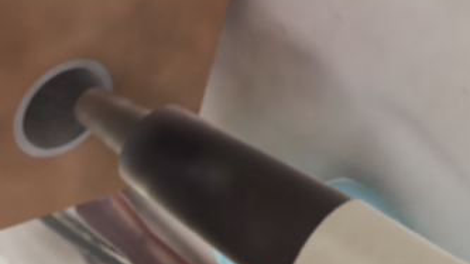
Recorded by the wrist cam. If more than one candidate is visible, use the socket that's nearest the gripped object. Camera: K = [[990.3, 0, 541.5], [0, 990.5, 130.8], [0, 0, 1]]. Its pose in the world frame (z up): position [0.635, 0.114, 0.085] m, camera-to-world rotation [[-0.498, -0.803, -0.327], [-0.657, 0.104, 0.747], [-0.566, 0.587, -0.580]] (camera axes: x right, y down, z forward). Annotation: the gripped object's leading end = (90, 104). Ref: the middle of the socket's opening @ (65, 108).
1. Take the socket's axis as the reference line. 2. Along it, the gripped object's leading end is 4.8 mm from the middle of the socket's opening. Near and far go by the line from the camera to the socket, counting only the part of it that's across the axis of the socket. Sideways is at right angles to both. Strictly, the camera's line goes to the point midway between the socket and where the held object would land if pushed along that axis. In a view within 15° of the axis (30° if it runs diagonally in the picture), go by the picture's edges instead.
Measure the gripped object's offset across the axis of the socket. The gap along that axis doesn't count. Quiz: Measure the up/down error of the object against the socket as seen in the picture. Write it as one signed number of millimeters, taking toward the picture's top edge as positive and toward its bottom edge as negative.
+3 mm
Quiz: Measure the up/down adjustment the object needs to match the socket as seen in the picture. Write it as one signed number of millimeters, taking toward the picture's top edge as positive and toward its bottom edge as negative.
-3 mm
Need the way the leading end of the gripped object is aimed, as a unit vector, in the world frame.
[0.70, 0.71, 0.05]
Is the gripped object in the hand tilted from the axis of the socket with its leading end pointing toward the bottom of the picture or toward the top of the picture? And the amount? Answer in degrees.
down, 3°
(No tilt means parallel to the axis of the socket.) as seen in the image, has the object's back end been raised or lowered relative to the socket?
it's been raised.
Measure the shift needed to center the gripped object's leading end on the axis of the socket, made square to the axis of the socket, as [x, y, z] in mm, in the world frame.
[-2.2, 2.2, 1.6]
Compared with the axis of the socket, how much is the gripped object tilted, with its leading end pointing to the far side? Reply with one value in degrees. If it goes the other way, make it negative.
-1
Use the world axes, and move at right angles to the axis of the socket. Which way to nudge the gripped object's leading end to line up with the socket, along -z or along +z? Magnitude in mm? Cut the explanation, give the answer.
+z, 2 mm
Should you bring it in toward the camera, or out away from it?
Out away from it
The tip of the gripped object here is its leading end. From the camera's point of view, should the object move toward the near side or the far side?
Toward the far side.
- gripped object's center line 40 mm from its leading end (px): (299, 236)
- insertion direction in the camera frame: [-0.82, -0.49, 0.30]
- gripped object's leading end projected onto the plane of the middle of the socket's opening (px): (69, 89)
